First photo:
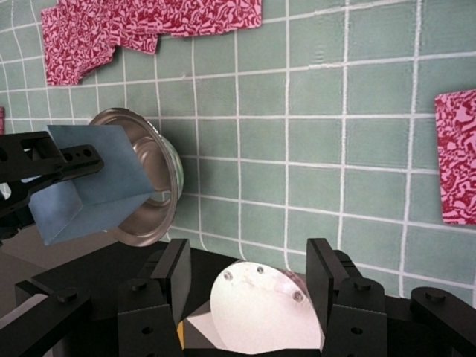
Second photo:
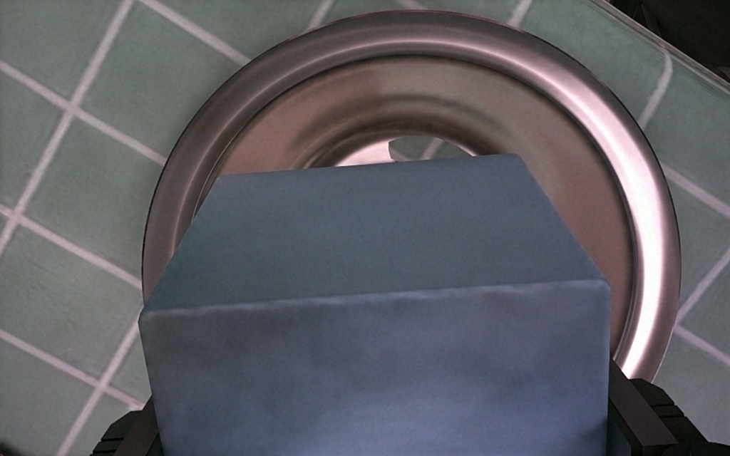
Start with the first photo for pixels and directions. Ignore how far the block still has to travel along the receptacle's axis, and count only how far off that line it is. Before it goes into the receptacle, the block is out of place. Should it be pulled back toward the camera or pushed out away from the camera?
Pushed out

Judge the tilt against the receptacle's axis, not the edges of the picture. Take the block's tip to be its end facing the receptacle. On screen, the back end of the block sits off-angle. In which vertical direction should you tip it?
Down

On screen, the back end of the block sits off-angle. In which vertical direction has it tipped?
Up

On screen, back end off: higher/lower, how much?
Higher, 5°

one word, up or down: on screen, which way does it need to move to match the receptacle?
down

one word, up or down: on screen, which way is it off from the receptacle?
up

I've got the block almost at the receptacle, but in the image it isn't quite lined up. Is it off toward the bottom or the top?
top
